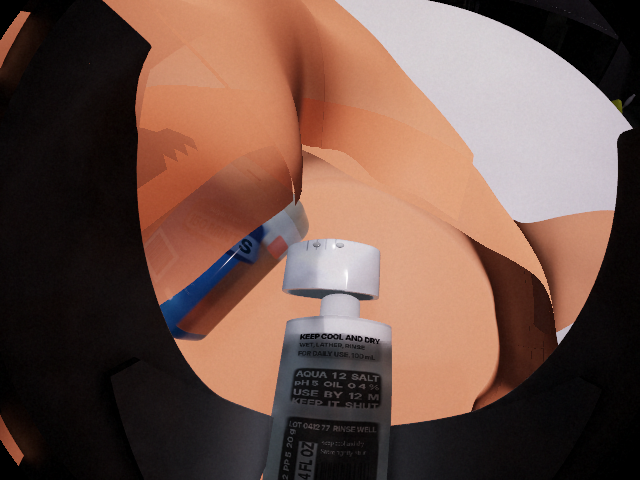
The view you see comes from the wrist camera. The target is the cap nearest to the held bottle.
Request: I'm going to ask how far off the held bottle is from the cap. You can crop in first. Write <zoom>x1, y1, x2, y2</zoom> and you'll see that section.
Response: <zoom>250, 270, 450, 470</zoom>
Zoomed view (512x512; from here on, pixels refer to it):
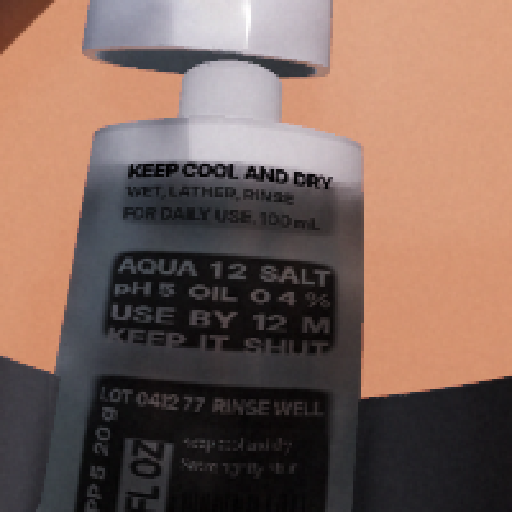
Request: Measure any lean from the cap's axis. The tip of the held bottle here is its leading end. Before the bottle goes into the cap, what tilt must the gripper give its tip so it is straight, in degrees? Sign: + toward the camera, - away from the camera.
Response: +16.8°
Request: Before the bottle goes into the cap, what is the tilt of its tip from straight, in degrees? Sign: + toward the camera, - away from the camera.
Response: -16.8°
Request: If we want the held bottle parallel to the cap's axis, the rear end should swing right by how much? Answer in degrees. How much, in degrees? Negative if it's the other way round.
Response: -0.3
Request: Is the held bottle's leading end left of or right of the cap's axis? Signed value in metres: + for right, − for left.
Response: 0.0053
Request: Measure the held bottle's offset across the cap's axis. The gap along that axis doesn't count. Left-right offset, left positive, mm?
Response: -5.3 mm
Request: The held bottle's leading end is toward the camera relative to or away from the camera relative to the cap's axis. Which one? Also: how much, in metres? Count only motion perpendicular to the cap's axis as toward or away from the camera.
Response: Unclear from this view: somewhere between 0.0040 m toward and 0.0080 m away. I'd look again from closer, or from another side.
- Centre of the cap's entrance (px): (204, 63)
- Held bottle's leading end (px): (232, 83)
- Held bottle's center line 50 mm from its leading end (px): (207, 370)
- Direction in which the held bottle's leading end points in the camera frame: [0.10, -0.77, 0.63]
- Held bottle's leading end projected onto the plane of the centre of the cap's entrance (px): (233, 64)
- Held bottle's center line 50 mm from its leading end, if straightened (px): (205, 359)
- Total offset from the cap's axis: 0.0056 m
